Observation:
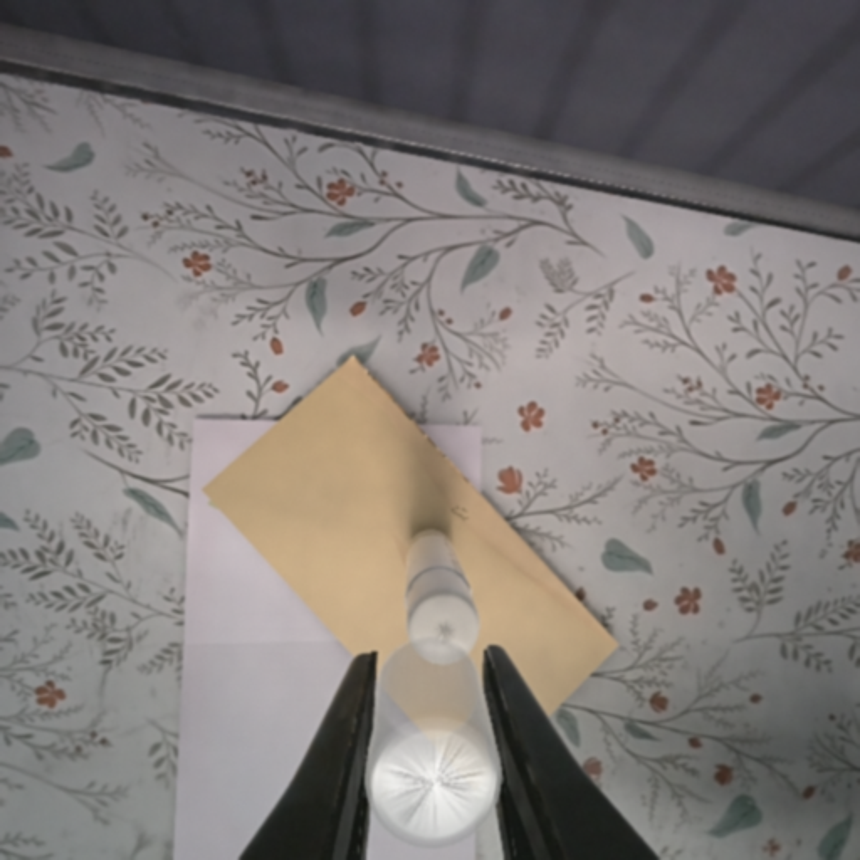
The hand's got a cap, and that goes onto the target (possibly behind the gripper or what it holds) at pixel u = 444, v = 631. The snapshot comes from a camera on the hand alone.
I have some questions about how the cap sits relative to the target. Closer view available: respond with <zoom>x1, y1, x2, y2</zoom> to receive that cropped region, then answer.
<zoom>240, 540, 560, 860</zoom>
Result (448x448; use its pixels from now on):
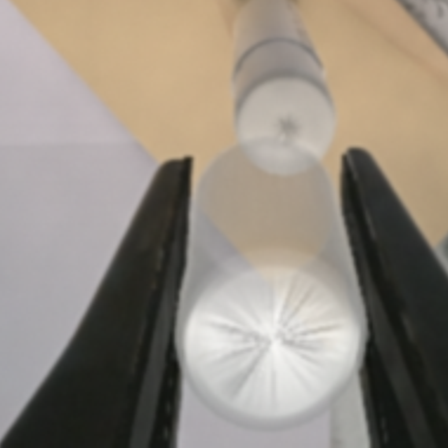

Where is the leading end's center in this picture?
(264, 209)

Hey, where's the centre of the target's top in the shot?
(286, 128)

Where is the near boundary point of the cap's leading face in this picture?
(255, 136)

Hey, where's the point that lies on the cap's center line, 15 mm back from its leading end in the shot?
(268, 277)

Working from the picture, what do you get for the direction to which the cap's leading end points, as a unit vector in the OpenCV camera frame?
[-0.04, -0.01, 1.00]

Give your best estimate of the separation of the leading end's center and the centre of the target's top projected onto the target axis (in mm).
23.8

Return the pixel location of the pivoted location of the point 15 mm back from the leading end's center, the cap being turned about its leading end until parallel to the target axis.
(269, 271)

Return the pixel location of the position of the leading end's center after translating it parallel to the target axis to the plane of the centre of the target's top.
(259, 142)

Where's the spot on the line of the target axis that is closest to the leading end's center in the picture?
(298, 191)

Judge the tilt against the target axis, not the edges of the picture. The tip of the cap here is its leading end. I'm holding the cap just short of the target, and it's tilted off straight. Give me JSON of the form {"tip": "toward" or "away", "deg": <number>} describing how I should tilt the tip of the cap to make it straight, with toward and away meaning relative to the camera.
{"tip": "away", "deg": 3}

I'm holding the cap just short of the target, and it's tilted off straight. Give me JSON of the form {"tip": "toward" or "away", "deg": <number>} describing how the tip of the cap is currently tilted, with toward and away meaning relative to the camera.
{"tip": "toward", "deg": 3}

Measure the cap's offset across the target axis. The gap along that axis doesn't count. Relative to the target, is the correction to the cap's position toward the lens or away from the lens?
Toward the lens

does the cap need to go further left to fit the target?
no
